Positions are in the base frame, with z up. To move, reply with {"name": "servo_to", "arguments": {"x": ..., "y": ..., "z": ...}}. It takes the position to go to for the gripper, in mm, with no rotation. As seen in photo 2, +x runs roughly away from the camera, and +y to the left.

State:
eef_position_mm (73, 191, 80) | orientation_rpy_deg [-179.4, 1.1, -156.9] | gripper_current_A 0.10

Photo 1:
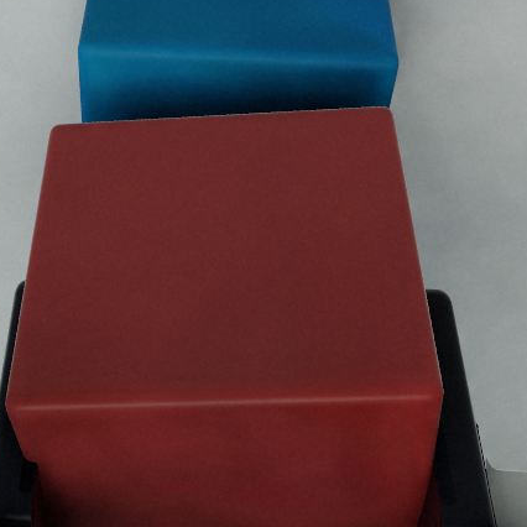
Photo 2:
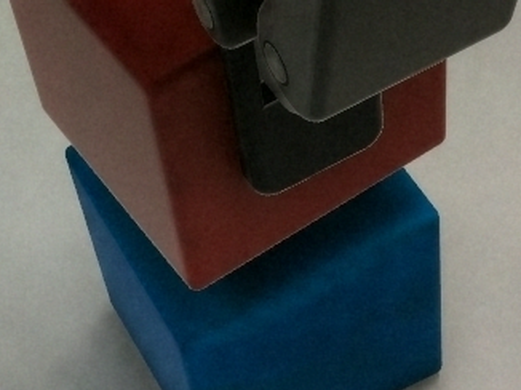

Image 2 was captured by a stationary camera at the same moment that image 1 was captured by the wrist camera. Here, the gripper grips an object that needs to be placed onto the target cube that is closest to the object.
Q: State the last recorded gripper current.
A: 0.10 A

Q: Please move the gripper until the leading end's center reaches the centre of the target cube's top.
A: {"name": "servo_to", "arguments": {"x": 73, "y": 192, "z": 66}}
